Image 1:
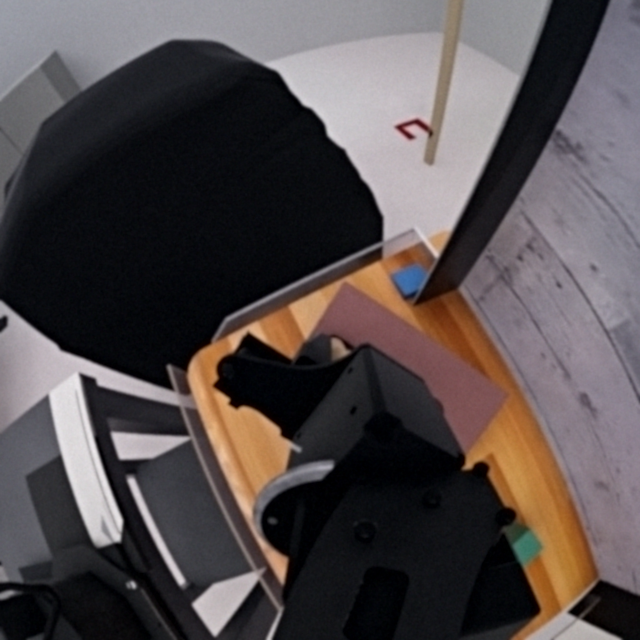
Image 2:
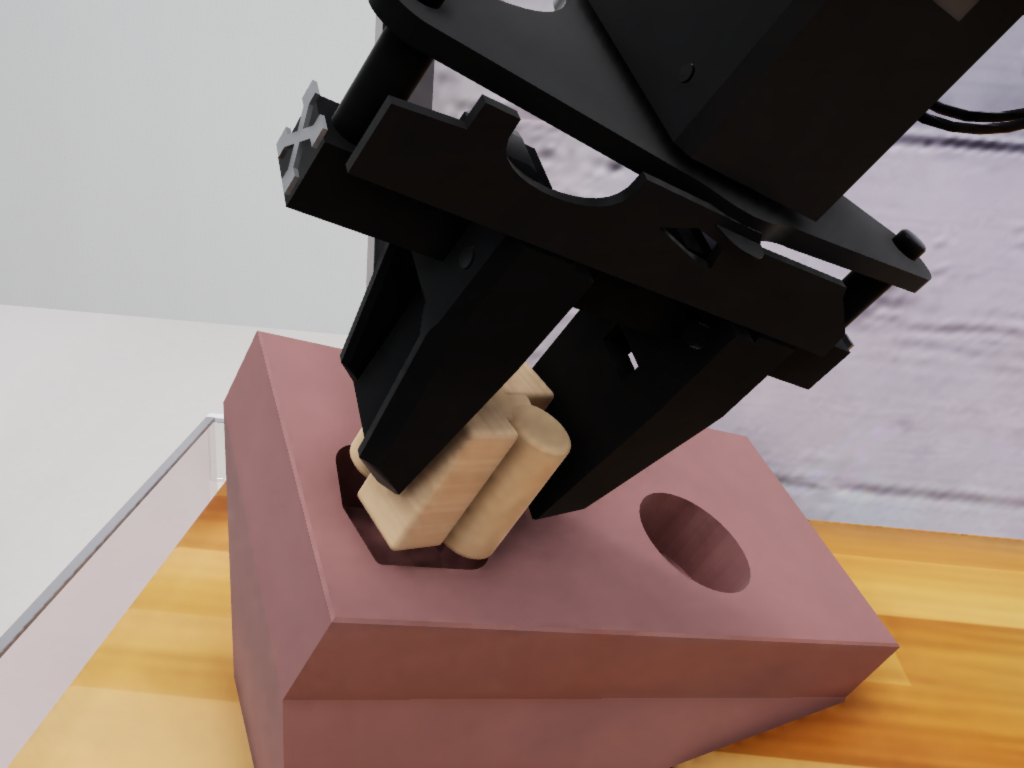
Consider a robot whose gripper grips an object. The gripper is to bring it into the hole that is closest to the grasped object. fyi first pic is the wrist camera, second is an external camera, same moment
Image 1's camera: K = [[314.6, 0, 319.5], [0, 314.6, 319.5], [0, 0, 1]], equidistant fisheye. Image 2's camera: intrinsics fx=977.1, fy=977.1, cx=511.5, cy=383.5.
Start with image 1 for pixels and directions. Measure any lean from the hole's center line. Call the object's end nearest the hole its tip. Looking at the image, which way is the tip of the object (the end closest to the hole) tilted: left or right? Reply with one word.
left
